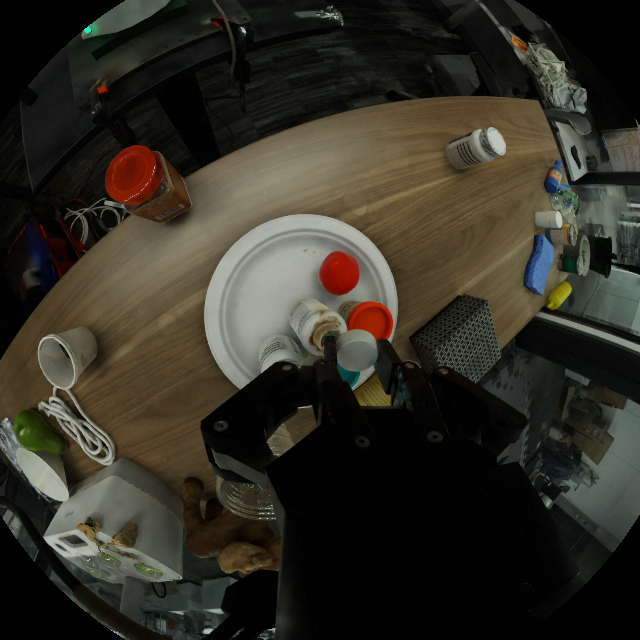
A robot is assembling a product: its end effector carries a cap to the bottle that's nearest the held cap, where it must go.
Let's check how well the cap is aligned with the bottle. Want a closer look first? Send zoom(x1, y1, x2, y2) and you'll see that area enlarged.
zoom(270, 280, 390, 400)
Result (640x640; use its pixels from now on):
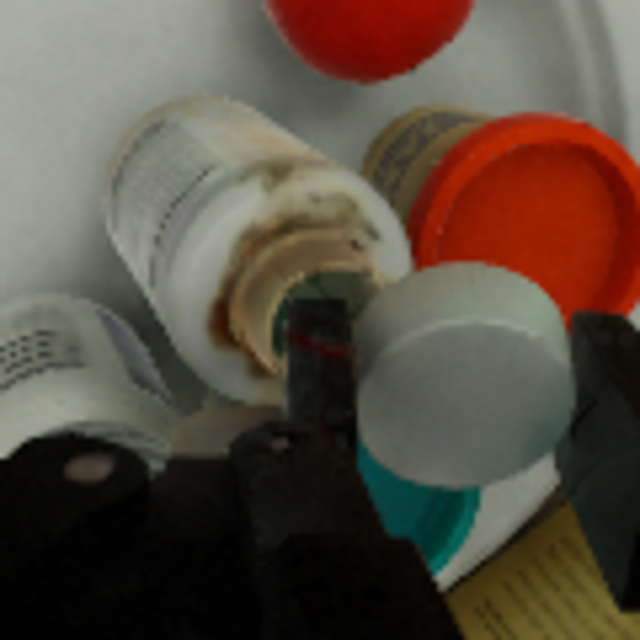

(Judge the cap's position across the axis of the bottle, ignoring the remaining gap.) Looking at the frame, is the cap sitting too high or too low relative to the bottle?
Too high

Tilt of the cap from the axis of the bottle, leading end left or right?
Right

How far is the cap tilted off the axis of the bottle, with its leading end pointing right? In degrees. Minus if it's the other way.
15

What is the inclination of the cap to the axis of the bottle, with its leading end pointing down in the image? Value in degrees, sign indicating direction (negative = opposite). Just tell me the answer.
-18

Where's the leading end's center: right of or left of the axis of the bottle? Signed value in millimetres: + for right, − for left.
4.3

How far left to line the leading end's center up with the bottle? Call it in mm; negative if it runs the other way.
4.3
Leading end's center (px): [457, 350]
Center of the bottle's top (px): [333, 331]
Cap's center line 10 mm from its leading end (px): [464, 403]
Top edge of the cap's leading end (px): [465, 259]
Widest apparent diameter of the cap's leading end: 219 px
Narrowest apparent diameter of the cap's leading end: 170 px
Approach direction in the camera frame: [-0.25, -0.24, 0.94]
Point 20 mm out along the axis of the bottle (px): [377, 378]
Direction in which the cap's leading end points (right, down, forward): [0.02, -0.54, 0.84]
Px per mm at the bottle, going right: 6.4
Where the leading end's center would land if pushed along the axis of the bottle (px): [362, 267]
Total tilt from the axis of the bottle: 24 degrees
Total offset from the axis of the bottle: 10.5 mm
